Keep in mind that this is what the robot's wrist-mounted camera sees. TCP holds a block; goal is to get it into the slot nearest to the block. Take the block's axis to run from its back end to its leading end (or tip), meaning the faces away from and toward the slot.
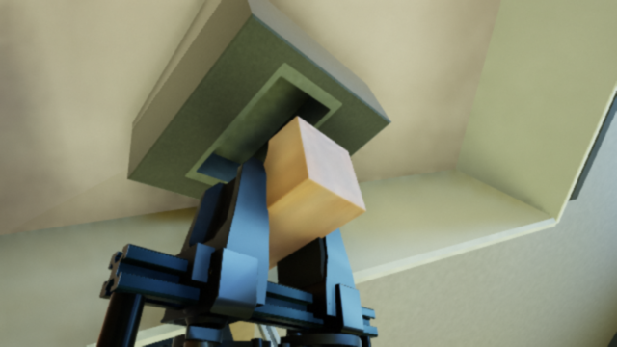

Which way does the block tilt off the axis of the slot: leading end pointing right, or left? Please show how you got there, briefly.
Leading end at [271, 176]
20 mm back along its center line: [274, 216]
If it were straight, that would be at [281, 216]
The difference has a component of 6.7 px left
At about 2.67 px/mm, that's 6.7 / 2.67 = 2.5 mm
Its back end leans asin(2.5 / 20) = 7° that way, so its leading end points right
Final answer: right
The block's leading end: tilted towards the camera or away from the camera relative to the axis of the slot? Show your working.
If it were straight, the block would be seen about 50° from end-on
It's seen about 49° from end-on
Its back end leans 50 - 49 = 1° towards the camera, so its leading end points away from the camera
Final answer: away
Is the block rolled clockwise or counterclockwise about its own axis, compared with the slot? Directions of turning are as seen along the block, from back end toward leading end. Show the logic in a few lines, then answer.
Across its leading end, its midline runs from [243, 161] to [296, 189]
Matched to the slot, that would run from [242, 162] to [296, 189]
So it's rolled about 2° clockwise
Final answer: clockwise
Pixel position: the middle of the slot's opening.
[261, 141]
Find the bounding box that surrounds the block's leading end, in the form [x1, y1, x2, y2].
[199, 114, 348, 221]
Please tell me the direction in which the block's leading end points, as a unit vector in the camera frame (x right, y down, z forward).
[-0.14, -0.75, 0.65]
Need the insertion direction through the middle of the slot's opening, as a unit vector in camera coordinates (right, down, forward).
[-0.26, -0.74, 0.62]
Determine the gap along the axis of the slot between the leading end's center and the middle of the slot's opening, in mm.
21.8 mm
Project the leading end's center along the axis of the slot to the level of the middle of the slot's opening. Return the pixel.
[262, 141]
